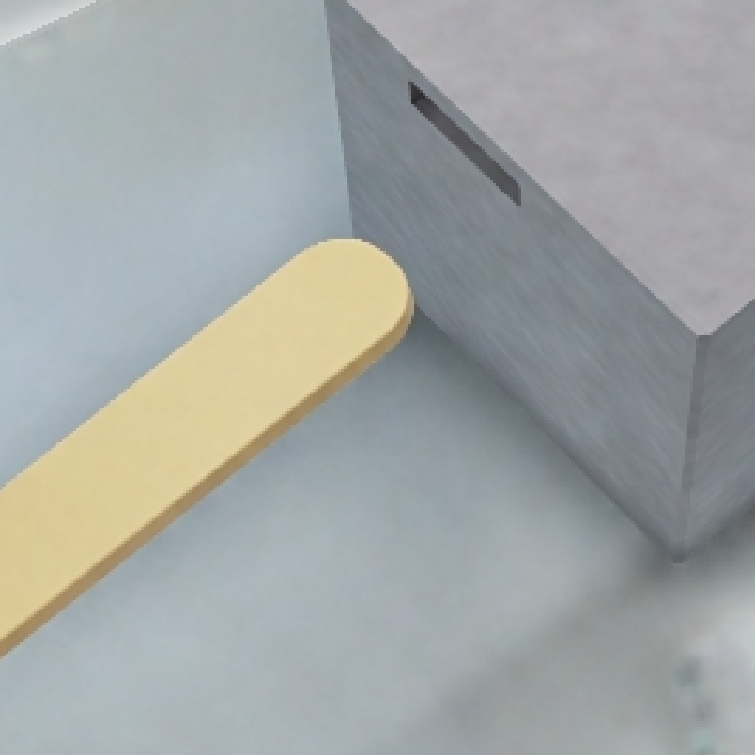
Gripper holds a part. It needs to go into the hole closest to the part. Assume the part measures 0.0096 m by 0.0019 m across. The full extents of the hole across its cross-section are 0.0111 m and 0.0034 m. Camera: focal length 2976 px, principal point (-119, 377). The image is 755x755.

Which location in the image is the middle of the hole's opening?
(464, 143)
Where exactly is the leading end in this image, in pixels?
(391, 263)
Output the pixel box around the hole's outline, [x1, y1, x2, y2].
[408, 78, 520, 208]
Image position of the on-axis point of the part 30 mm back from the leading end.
(39, 541)
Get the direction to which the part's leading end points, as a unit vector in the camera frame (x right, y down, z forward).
[0.79, -0.61, 0.08]
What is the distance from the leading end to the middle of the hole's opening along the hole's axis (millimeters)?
9 mm
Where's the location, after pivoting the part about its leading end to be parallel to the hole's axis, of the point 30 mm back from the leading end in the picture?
(40, 540)
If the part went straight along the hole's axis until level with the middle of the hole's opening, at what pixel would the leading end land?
(498, 179)
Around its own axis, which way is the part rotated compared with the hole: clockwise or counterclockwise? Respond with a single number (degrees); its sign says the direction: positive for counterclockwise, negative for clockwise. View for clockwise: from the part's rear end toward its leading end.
14
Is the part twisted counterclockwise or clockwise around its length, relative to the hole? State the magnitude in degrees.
counterclockwise, 14°
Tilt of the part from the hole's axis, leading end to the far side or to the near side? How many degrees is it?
near side, 1°
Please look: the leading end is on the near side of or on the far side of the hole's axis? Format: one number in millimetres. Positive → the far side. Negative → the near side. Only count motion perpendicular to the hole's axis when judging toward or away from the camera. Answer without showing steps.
-1
